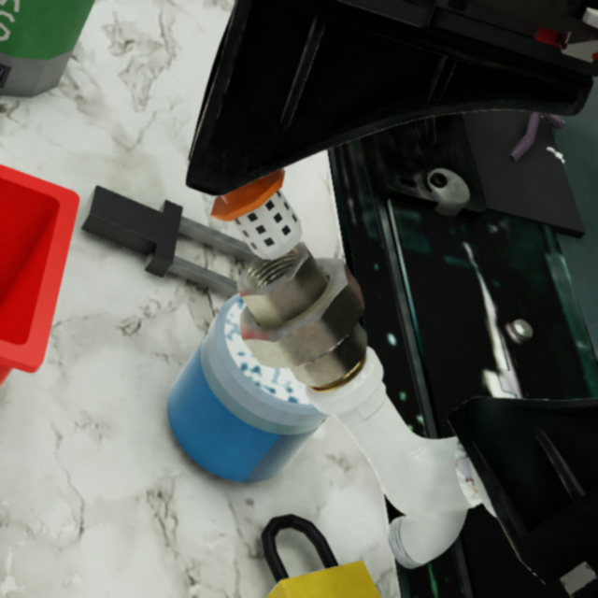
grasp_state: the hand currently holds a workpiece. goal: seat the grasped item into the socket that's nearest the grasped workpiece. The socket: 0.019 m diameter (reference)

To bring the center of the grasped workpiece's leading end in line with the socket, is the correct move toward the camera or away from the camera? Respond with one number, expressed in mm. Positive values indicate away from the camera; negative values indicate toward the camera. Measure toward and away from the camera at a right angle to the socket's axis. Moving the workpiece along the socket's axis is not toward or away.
-0.1
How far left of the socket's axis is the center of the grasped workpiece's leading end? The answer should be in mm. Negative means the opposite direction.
-7.1
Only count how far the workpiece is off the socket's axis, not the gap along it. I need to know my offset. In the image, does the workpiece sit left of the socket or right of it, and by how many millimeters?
Right of it, 7.1 mm
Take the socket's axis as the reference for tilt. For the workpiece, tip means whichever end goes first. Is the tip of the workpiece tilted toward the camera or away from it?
toward
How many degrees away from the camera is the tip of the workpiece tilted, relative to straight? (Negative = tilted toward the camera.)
-4°
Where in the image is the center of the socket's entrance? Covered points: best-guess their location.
(270, 267)
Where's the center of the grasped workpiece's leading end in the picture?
(283, 246)
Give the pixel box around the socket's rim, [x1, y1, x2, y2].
[245, 247, 296, 286]
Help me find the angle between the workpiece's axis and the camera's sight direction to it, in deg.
68
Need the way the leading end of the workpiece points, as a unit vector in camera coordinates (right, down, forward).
[0.51, 0.76, 0.41]
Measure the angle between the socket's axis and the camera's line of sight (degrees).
64
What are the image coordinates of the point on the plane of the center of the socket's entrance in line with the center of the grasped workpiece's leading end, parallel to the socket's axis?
(288, 254)
